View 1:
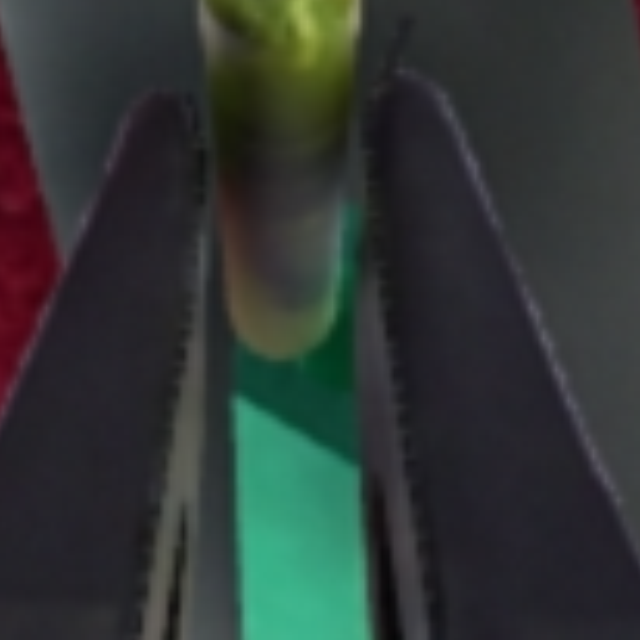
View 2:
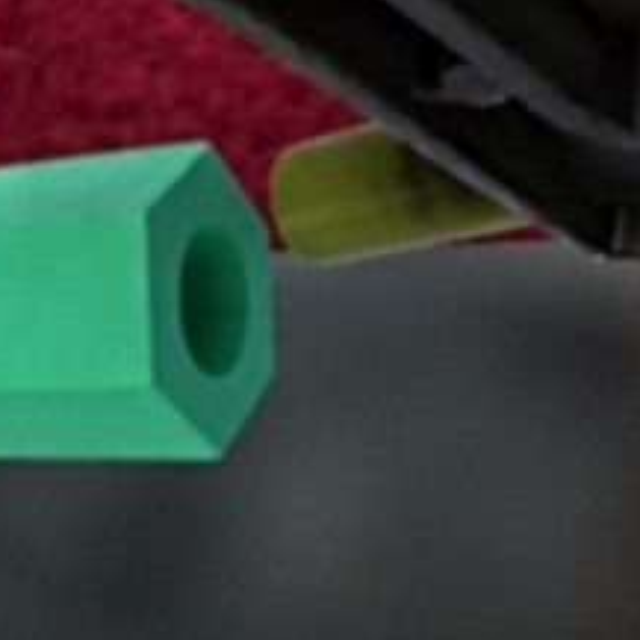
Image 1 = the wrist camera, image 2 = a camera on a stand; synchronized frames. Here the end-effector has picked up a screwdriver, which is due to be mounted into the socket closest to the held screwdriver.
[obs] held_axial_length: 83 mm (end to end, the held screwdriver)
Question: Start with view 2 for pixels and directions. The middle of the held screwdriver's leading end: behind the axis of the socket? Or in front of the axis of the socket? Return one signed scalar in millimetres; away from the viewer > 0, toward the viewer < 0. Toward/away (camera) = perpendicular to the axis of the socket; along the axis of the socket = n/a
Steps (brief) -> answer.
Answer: View 2: leading end at (304, 206), socket at (215, 299)
View 1: leading end at (282, 301), socket at (353, 325)
Let g be the gap along the axis, d the offset away from view 2's camera, and s the offset downward in view 2
s ≈ -5.6 mm
In view 2 it looks 6.0 mm out along the axis: 0.89 g + 0.45 d + 0.02 s = 6.0
In view 1 it looks -5.3 mm across the axis (right is positive): -0.61 d + 0.8 s = -5.3
Solving: g = 6.2 mm, d = 1.3 mm
=> 1.3
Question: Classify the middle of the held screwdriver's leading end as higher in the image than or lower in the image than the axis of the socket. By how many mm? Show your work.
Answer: Leading end at (304, 206), socket at (215, 299)
Gap along the axis ≈ 6.2 mm
Pushed straight in, it lands at (218, 213)
Its miss has a component of 85.4 px toward the top of the picture
Scale that way ≈ 15.13 px/mm
Offset = 85.4 / 15.13 = 5.6 mm
=> higher, 5.6 mm
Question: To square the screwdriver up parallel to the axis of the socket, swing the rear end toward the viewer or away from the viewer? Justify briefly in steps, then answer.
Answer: If it were straight, the screwdriver would be seen about 68° from end-on
It's seen about 57° from end-on
Its rear end leans 68 - 57 = 11° toward the viewer, so its leading end points away from the viewer
=> away
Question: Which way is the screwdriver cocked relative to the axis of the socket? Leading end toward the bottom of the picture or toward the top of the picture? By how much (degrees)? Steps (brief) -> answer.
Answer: Leading end at (304, 206)
10 mm back along its center line: (439, 174)
If it were straight, that would be at (454, 195)
The difference has a component of 21.1 px toward the top of the picture
At about 16.35 px/mm, that's 21.1 / 16.35 = 1.3 mm
Its rear end leans asin(1.3 / 10) = 7° that way, so its leading end points toward the bottom of the picture
=> down, 7°
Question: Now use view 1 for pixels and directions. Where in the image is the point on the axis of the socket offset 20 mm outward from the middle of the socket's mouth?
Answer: (357, 150)
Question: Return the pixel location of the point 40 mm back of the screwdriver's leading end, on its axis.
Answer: (280, 35)
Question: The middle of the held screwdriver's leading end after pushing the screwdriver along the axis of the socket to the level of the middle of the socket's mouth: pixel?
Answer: (283, 353)
